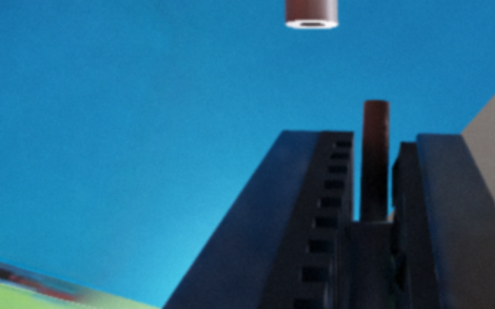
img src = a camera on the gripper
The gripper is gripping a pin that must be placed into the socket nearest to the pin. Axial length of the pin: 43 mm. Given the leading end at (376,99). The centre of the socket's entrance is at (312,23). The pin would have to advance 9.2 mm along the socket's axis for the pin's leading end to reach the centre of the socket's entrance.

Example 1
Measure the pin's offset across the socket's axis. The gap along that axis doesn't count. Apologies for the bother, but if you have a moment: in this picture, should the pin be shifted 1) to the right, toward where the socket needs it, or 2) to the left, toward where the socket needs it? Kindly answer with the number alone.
2

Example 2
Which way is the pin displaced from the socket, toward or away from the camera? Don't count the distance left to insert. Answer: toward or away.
toward

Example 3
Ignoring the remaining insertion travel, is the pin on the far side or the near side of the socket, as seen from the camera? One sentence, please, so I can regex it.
It is on the near side.

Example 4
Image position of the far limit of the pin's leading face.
(375,102)

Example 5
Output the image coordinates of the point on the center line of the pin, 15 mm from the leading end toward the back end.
(373,223)

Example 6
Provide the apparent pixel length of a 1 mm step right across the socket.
8.2

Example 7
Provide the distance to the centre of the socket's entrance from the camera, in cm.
7.3 cm

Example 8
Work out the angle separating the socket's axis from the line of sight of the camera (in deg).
79

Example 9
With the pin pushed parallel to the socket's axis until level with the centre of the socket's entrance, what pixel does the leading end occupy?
(379,23)

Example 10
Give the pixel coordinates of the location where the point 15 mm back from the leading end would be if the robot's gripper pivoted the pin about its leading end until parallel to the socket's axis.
(372,221)

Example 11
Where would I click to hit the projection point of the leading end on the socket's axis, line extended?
(310,98)
